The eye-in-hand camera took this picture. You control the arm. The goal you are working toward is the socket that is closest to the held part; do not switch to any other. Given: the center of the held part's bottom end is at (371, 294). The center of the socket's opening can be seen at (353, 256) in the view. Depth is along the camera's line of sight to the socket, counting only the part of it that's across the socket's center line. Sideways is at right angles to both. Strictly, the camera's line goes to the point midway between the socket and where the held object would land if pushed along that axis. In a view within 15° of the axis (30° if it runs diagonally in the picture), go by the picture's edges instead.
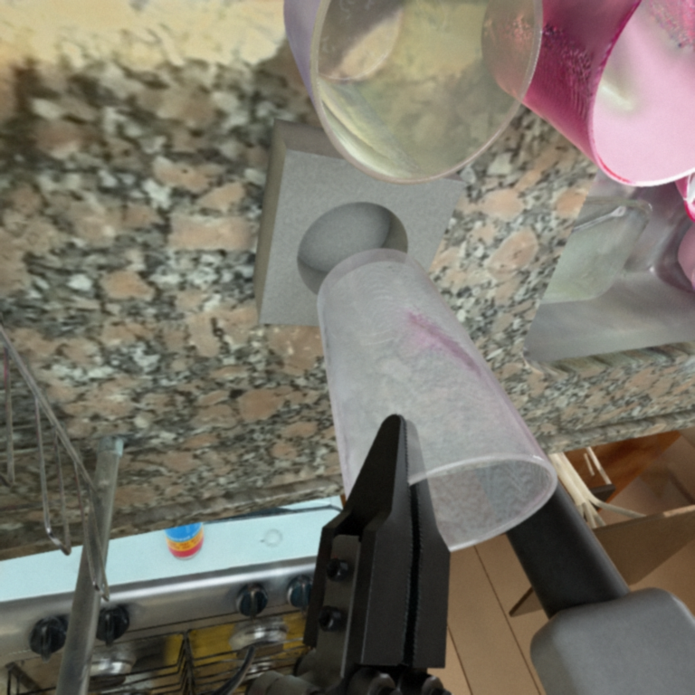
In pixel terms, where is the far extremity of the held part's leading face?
(388, 329)

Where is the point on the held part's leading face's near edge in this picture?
(352, 253)

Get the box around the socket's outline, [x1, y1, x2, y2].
[297, 202, 407, 302]

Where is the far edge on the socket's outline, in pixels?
(372, 296)

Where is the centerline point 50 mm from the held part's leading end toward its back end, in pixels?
(400, 369)

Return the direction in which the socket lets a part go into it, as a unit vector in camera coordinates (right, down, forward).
[-0.23, -0.66, 0.71]

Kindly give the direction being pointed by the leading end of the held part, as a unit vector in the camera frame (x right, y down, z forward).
[-0.20, -0.70, 0.69]

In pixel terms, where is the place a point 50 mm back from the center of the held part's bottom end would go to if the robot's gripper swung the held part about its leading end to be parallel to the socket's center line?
(405, 365)

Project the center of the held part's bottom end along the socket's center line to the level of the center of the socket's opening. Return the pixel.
(355, 260)

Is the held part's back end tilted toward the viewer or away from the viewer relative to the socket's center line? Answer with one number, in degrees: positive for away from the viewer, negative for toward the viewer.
+1

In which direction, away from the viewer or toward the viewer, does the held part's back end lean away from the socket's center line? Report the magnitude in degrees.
away, 1°

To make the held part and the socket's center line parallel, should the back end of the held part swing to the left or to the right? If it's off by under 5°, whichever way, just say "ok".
ok

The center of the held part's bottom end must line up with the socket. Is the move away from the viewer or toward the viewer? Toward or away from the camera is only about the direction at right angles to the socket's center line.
toward
